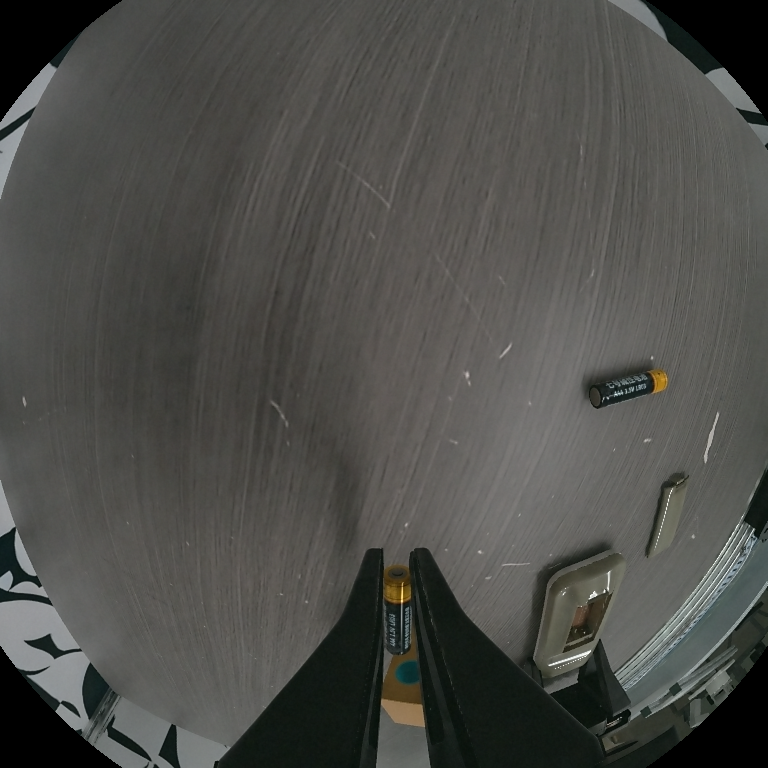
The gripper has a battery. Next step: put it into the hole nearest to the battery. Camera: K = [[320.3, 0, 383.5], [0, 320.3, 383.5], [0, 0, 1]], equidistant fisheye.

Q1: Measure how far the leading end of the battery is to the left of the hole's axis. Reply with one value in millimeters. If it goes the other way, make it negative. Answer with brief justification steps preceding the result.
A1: Leading end at (398, 647), hole at (410, 672)
Gap along the axis ≈ 27.5 mm
Pushed straight in, it lands at (408, 672)
Its miss has a component of 1.8 px to the left
Scale that way ≈ 2.14 px/mm
Offset = 1.8 / 2.14 = 0.8 mm
Answer: 0.8
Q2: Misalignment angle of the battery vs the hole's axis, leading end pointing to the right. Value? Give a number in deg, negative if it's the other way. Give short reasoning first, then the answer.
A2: Leading end at (398, 647)
30 mm back along its center line: (397, 600)
If it were straight, that would be at (383, 608)
The difference has a component of 16.5 px to the right
At about 2.8 px/mm, that's 16.5 / 2.8 = 5.9 mm
Its back end leans asin(5.9 / 30) = 11° that way, so its leading end points to the left
Answer: -11
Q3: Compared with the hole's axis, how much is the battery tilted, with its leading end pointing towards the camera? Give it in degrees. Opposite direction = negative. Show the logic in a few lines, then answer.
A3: If it were straight, the battery would be seen about 32° from end-on
It's seen about 37° from end-on
Its back end leans 37 - 32 = 5° further from the camera, so its leading end points nearer to the camera
Answer: 5
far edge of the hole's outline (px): (406, 662)
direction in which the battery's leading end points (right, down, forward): [0.03, 0.99, 0.10]
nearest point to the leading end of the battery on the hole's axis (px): (400, 646)
